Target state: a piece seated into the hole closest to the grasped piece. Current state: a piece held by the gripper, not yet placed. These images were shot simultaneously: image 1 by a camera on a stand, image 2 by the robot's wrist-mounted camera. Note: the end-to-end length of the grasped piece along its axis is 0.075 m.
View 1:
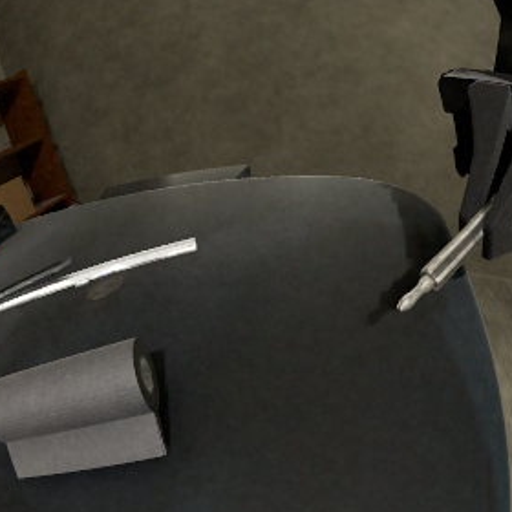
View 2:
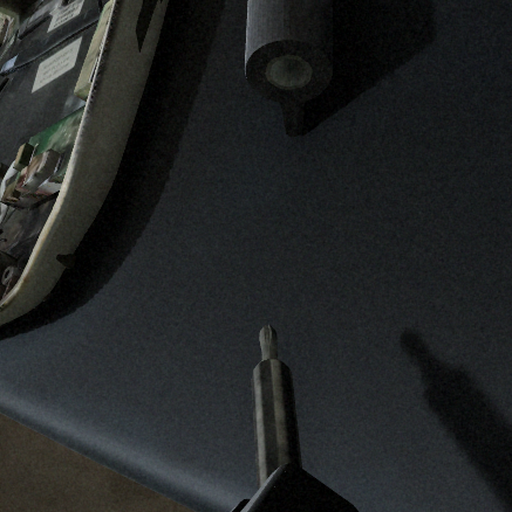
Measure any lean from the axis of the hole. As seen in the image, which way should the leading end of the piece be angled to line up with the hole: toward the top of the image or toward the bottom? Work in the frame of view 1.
top
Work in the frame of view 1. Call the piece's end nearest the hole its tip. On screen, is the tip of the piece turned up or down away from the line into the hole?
down
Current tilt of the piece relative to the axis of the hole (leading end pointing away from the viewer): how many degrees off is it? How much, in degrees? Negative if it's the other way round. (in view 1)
-7
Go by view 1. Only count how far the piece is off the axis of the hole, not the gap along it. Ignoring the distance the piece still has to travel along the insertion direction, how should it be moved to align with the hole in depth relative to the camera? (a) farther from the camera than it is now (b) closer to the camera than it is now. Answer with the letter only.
a
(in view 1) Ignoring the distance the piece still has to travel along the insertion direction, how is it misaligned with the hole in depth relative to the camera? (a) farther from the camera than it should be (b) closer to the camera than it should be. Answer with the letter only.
b
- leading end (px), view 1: [398, 310]
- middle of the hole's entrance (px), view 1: [146, 374]
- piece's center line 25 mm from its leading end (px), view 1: [446, 262]
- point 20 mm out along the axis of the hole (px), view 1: [226, 354]
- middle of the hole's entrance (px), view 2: [288, 72]
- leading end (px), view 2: [267, 327]
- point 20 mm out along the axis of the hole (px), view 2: [287, 142]
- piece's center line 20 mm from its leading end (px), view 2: [273, 393]
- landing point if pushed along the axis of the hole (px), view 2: [274, 72]
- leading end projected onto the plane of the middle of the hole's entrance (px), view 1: [143, 374]
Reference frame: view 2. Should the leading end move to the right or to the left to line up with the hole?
right
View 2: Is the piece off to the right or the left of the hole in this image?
The left
